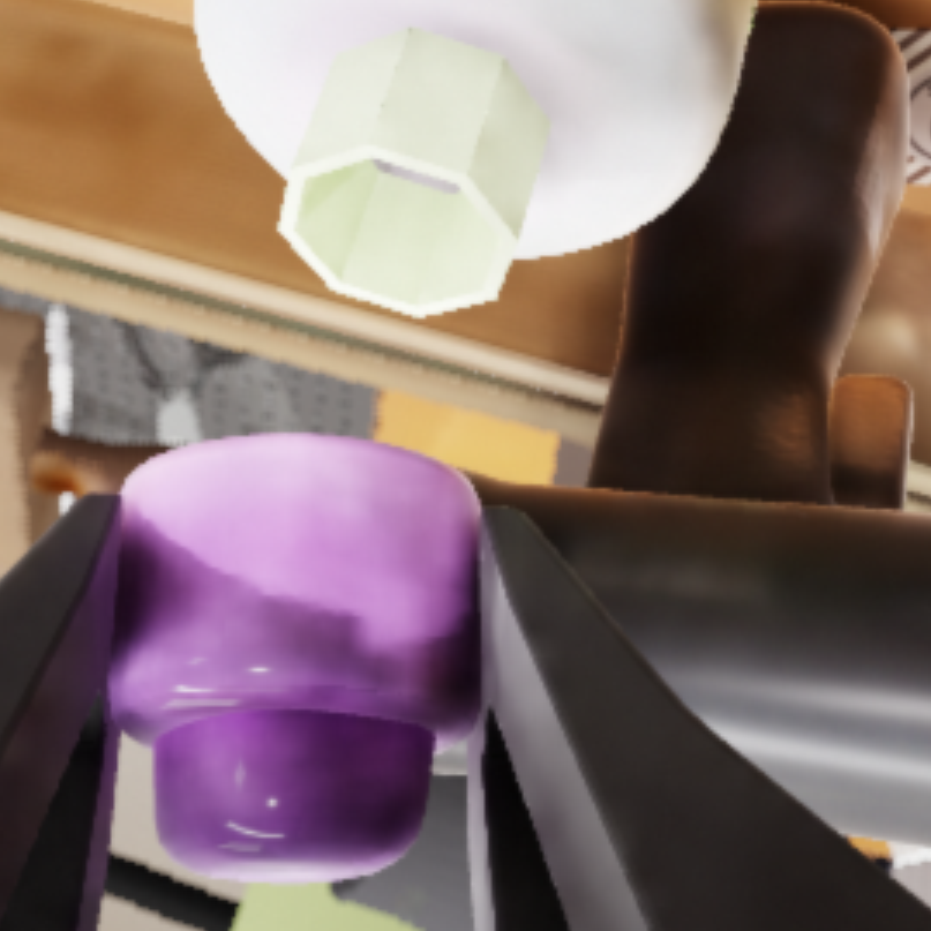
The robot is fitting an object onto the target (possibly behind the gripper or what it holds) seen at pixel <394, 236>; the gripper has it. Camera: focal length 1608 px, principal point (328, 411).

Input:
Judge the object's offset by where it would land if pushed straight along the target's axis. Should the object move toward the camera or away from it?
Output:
away
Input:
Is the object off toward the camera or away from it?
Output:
toward
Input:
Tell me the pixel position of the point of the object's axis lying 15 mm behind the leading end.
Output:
(295, 690)
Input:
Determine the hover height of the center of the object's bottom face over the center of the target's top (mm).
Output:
30.8
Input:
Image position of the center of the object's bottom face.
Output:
(299, 496)
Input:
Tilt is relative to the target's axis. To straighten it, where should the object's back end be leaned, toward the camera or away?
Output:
It should be leaned toward the camera.
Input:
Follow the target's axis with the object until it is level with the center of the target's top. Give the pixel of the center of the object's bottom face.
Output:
(401, 204)
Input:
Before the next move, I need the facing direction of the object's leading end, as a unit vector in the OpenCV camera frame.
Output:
[0.01, -0.92, 0.39]
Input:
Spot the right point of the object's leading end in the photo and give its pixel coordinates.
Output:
(476, 506)
